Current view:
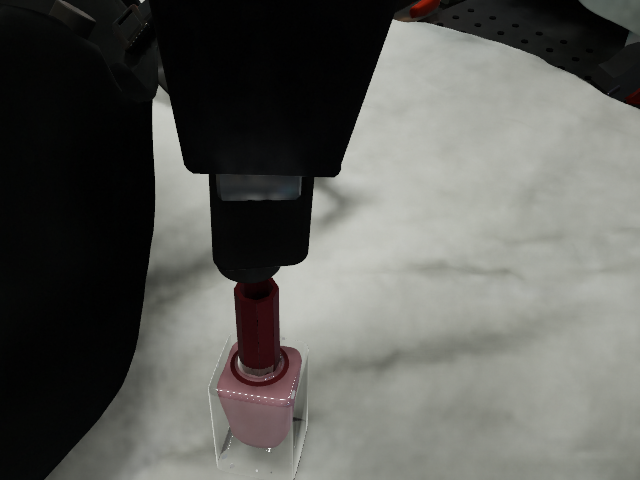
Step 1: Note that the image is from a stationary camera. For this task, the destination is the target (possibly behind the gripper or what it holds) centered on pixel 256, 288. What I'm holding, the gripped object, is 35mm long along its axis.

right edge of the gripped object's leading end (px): [281, 260]
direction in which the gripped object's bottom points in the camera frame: [-0.04, 0.76, 0.65]
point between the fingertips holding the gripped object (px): [259, 230]
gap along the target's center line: 18 mm
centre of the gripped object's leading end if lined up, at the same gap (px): [254, 240]
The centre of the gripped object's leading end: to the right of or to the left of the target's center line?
left
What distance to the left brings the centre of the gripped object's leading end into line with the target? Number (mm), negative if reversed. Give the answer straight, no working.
-2
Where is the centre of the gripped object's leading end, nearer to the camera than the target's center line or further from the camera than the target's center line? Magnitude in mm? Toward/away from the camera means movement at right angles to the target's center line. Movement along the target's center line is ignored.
9 mm nearer
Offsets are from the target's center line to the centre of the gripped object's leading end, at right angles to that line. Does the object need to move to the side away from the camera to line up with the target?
Yes
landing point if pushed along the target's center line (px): [251, 310]
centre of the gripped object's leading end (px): [249, 261]
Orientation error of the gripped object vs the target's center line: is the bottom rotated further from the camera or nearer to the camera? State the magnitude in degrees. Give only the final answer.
1 degree further
